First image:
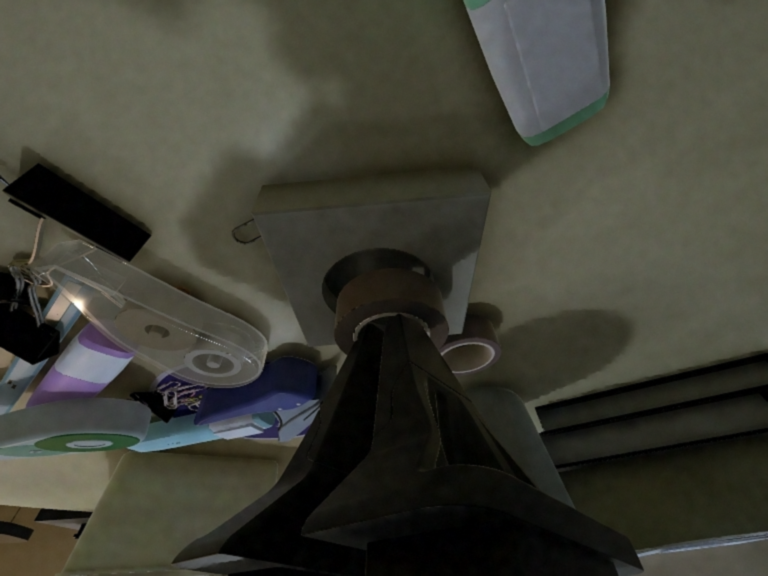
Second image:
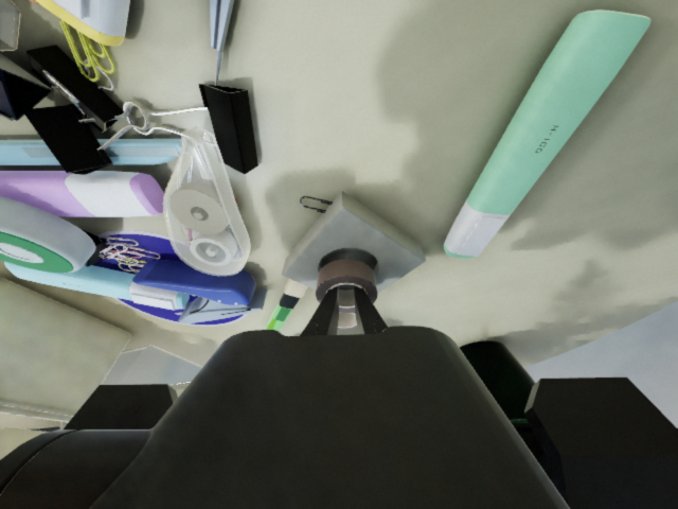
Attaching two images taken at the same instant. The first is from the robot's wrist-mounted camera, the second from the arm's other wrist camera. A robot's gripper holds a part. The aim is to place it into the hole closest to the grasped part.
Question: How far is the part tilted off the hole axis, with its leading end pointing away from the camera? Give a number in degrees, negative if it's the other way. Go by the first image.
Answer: 0

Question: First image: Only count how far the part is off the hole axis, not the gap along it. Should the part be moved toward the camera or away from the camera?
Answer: toward the camera

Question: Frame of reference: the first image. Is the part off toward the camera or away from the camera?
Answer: away from the camera

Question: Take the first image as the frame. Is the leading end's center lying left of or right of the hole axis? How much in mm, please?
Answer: 3.8 mm right

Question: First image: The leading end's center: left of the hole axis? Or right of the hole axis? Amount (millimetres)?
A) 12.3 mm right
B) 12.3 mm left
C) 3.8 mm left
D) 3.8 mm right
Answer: D

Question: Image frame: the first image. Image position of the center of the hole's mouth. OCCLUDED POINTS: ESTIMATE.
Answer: (378, 291)

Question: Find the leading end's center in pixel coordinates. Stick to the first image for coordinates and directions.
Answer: (389, 306)

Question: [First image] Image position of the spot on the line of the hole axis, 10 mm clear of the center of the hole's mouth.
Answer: (380, 312)

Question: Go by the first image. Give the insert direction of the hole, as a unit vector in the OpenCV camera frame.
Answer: [-0.06, -0.72, 0.69]

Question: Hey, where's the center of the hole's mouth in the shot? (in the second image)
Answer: (348, 270)

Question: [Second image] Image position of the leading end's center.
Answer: (346, 279)

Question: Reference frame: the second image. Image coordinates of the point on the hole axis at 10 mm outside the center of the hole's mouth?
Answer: (348, 281)

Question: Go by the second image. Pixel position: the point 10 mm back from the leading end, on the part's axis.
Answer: (346, 290)

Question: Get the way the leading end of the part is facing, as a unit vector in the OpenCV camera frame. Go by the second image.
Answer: [0.02, -0.69, 0.73]

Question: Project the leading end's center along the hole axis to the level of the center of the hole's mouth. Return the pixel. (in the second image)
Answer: (346, 277)

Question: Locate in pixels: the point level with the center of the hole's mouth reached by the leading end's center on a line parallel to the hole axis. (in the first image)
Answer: (389, 303)
